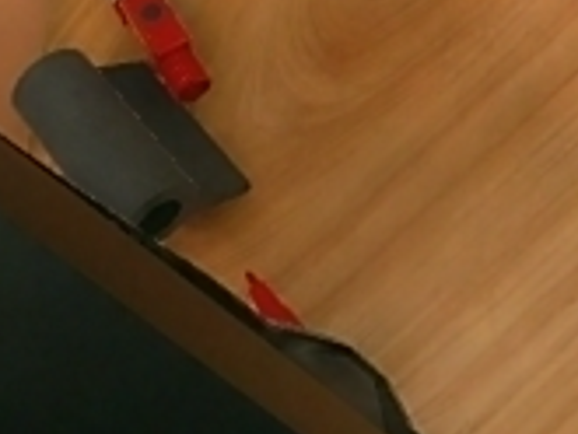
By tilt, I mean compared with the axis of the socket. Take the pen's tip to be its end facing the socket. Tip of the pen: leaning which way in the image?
Right

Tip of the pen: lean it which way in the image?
Left

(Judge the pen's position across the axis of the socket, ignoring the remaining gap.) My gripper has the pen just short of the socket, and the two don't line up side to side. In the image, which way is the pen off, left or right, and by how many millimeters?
Right, 8 mm

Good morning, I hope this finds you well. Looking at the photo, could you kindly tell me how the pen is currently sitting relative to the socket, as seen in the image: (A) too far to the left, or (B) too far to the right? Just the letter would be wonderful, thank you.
B

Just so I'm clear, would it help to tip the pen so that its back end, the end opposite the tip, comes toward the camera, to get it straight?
No
